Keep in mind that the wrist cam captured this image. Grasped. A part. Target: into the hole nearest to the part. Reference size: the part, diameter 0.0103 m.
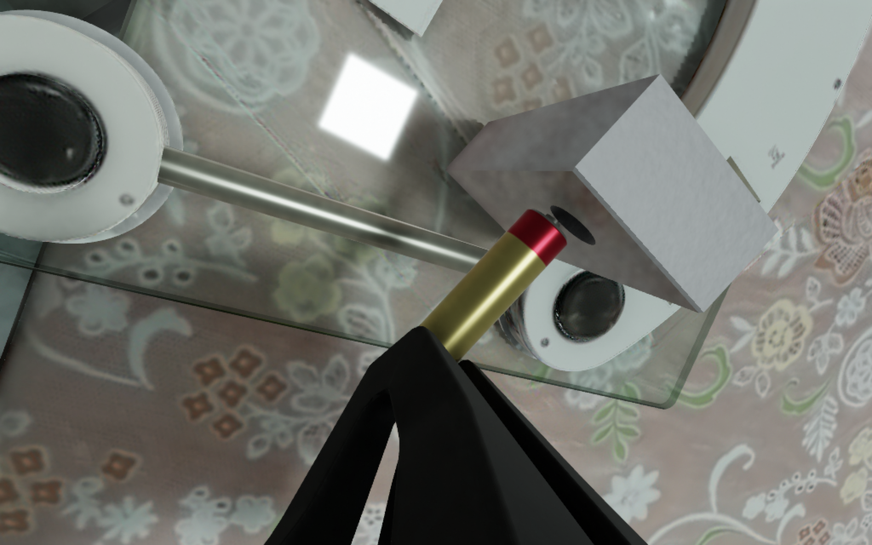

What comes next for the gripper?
Shift the part 3.5 mm to the right and 4.6 mm further from the camera. Then slide it straight in.
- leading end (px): [553, 220]
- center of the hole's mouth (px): [572, 225]
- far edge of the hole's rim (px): [567, 230]
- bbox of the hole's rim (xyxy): [550, 205, 595, 244]
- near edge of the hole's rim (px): [578, 220]
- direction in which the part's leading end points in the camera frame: [0.68, -0.73, -0.01]
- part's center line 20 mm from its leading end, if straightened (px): [483, 296]
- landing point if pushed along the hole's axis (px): [563, 209]
